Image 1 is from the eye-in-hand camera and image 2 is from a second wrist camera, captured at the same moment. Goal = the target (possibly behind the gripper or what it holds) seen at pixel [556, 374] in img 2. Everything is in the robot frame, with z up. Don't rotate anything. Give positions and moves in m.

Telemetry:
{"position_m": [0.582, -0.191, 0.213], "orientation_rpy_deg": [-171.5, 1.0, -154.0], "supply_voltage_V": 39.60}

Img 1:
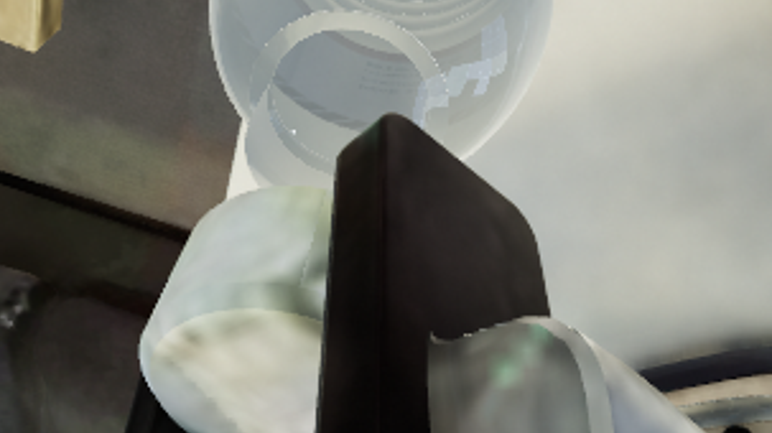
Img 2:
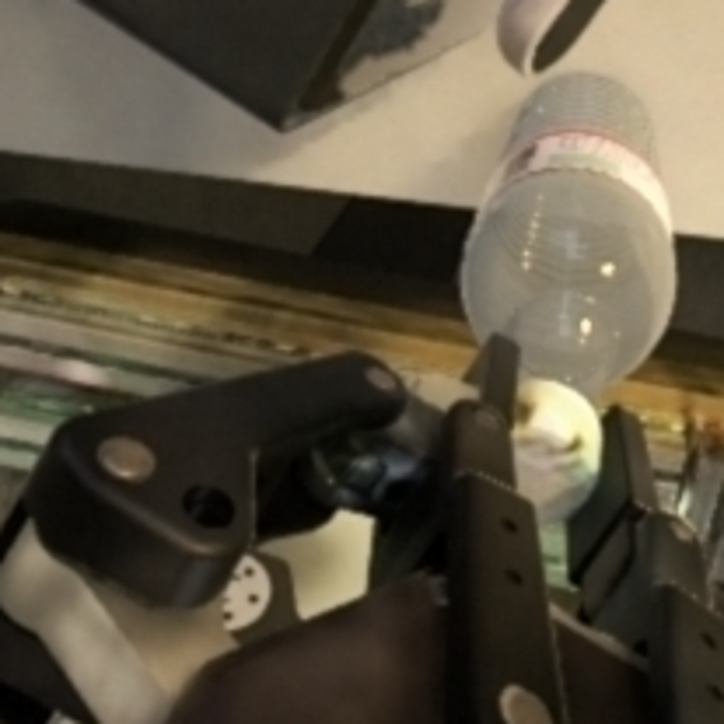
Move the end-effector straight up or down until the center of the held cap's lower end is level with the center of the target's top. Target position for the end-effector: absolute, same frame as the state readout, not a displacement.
[0.582, -0.191, 0.187]
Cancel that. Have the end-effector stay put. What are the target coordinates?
[0.582, -0.191, 0.213]
